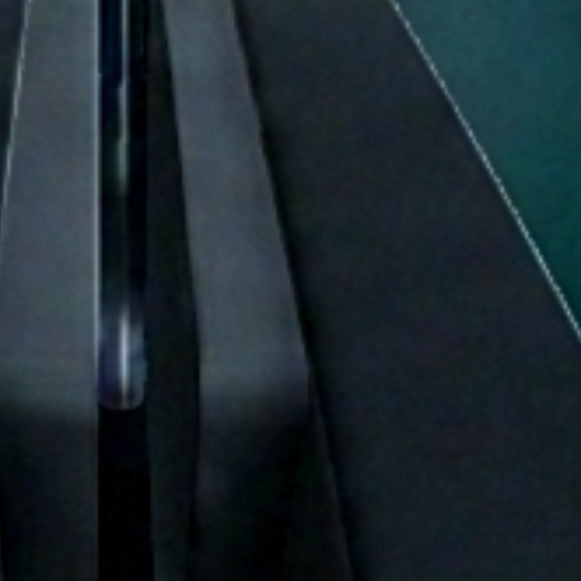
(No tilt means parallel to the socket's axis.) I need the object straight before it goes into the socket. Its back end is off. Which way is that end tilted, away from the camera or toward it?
Away from the camera.
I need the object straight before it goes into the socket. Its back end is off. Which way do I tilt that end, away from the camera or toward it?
Toward the camera.
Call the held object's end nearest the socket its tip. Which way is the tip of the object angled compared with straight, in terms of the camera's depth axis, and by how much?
Toward the camera, 7°
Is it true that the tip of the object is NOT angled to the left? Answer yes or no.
no
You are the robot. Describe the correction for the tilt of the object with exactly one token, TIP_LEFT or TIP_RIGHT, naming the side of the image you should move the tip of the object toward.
TIP_RIGHT
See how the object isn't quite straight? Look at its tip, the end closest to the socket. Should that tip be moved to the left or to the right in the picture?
Right
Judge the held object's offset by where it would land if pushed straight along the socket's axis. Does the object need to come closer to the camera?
Yes.
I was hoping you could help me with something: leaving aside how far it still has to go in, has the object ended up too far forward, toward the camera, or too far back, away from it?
back
